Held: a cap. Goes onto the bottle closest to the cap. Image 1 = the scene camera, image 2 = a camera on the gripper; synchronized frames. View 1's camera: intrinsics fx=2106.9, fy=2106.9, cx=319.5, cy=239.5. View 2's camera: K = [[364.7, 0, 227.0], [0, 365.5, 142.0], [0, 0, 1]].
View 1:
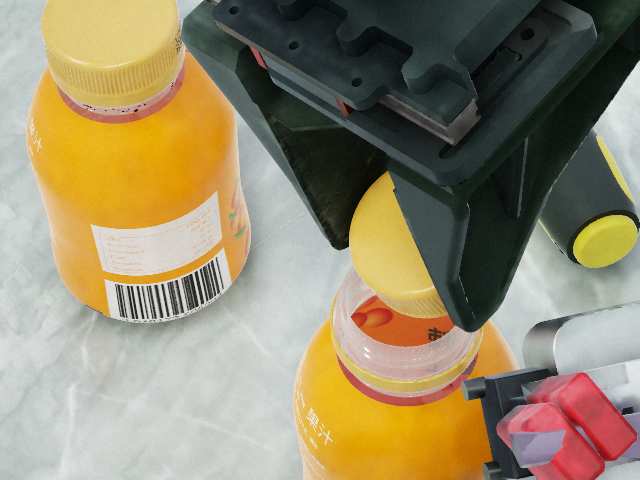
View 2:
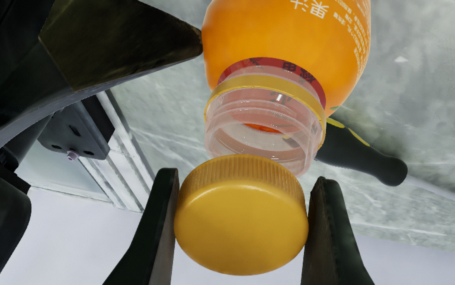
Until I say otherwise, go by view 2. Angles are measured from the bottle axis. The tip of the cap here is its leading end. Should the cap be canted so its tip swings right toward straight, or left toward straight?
Right
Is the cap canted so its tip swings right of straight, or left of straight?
Left
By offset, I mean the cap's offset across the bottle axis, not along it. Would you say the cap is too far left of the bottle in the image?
Yes
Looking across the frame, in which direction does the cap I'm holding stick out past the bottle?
To the left.
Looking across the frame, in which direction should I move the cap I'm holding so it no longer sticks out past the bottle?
To the right.
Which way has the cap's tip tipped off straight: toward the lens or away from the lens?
Away from the lens, by 23°.
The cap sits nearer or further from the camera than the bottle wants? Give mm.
Further, 10.8 mm.
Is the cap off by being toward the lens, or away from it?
Away from the lens, 10.8 mm.
